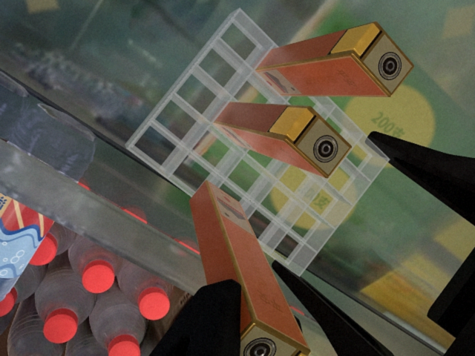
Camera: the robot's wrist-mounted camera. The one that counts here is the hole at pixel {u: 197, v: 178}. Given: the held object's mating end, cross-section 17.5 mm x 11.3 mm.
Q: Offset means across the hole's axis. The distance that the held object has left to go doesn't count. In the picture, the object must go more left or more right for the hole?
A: More left

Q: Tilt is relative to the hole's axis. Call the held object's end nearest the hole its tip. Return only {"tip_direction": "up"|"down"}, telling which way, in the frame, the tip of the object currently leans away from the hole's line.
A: {"tip_direction": "up"}

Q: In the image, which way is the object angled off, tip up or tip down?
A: Tip up

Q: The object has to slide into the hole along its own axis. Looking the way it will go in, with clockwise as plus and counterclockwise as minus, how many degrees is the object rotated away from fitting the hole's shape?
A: -3.2°

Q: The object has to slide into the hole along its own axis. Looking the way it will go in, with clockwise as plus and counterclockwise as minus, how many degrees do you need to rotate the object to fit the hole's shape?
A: +3.2°

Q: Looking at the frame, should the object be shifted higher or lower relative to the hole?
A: Higher

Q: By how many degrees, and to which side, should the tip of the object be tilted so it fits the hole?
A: 6.1° to the left
